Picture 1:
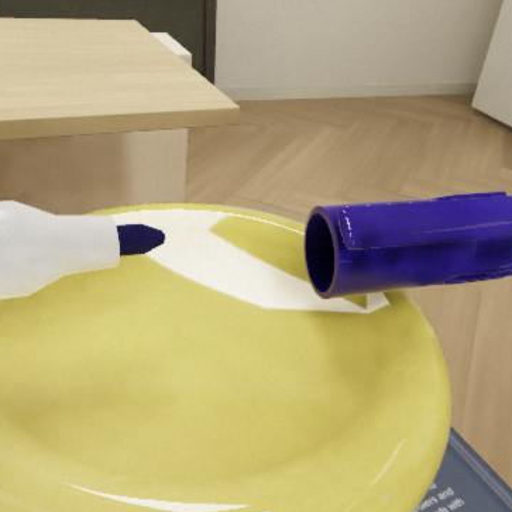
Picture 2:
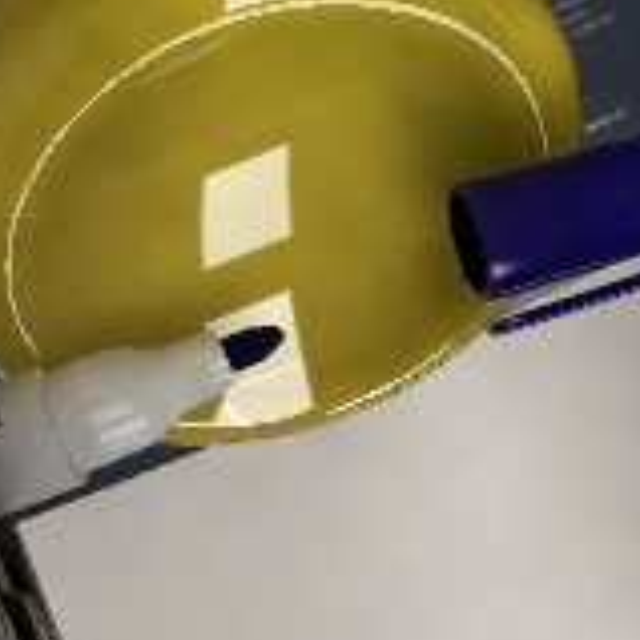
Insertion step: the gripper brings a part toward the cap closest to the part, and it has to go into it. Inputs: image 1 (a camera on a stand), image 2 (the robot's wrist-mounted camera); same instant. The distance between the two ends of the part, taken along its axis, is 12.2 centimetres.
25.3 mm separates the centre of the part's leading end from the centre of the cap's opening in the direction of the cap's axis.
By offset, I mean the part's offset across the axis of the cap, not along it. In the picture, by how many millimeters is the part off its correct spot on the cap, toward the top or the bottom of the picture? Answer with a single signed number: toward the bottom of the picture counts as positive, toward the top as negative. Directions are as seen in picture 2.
+4.7 mm
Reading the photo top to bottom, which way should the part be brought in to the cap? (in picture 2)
Toward the top
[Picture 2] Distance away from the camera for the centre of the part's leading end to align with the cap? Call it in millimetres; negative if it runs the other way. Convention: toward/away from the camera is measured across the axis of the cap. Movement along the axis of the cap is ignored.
3.5
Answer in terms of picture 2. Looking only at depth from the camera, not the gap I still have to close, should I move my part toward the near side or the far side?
Toward the far side.
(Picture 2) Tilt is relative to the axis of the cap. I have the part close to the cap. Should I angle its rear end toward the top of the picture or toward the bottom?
Top
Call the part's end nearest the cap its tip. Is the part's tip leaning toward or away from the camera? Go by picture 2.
It's leaning toward the camera.
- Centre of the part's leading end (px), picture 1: (165, 236)
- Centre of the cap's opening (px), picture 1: (319, 253)
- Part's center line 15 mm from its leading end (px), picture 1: (57, 245)
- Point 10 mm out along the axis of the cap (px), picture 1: (261, 258)
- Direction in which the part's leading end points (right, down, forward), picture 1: [0.88, -0.14, 0.45]
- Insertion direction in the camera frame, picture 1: [0.95, -0.12, 0.30]
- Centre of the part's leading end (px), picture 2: (284, 332)
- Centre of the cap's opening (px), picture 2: (468, 243)
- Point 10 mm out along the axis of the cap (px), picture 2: (392, 263)
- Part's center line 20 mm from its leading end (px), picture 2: (128, 398)
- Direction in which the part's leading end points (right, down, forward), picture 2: [0.92, -0.38, 0.10]
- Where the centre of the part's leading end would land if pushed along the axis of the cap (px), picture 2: (485, 277)
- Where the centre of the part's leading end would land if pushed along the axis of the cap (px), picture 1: (325, 224)
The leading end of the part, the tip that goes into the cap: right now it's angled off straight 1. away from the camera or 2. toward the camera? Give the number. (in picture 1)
1
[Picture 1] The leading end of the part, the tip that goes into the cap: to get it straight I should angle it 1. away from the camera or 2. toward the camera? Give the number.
2
